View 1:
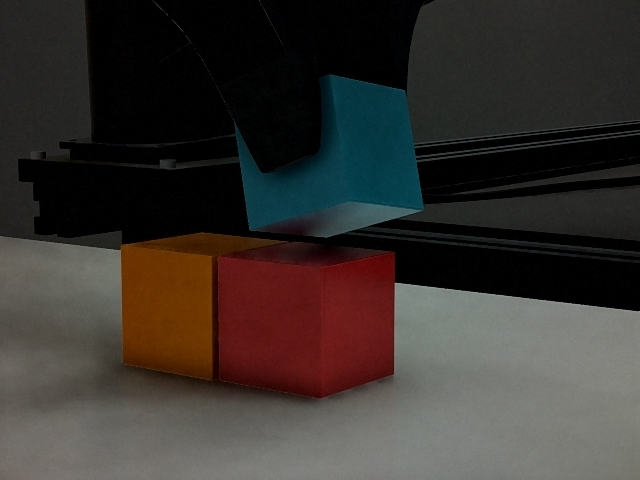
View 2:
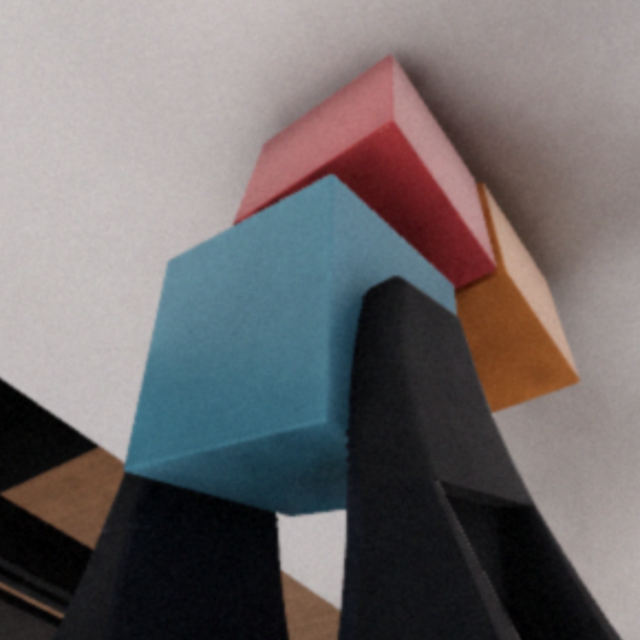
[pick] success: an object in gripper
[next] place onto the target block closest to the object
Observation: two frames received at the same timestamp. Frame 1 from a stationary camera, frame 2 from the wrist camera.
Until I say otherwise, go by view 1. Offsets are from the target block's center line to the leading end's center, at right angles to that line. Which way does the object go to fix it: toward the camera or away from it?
Toward the camera, 2 mm.

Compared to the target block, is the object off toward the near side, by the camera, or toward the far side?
Toward the far side, 2 mm.

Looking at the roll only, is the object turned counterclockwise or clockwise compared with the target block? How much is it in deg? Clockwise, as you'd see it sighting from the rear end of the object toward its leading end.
0°

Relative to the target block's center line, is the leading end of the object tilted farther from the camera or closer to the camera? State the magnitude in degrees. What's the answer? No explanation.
Closer, 18°

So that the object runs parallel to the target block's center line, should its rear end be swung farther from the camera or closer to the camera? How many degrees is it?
Closer, 18°

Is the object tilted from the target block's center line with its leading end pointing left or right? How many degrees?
Right, 8°

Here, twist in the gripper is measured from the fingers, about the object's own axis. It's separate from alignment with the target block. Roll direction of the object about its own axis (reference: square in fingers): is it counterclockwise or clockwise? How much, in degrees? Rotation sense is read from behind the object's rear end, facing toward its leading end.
0°
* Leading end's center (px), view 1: (337, 220)
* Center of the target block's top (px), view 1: (307, 253)
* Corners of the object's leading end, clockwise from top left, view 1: (247, 231), (350, 200), (425, 210), (326, 238)
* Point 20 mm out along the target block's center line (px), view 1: (307, 189)
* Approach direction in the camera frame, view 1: [0.00, 0.99, 0.14]
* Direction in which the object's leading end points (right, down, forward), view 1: [0.14, 0.97, -0.17]
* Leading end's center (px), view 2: (313, 271)
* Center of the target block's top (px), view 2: (364, 248)
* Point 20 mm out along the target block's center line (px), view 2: (361, 311)
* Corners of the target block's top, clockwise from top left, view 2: (228, 225), (393, 118), (499, 270), (343, 344)
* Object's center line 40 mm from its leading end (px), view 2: (303, 483)
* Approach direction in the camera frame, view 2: [0.09, -0.62, 0.78]
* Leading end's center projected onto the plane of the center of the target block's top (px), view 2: (318, 242)
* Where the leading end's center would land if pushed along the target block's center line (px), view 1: (337, 252)
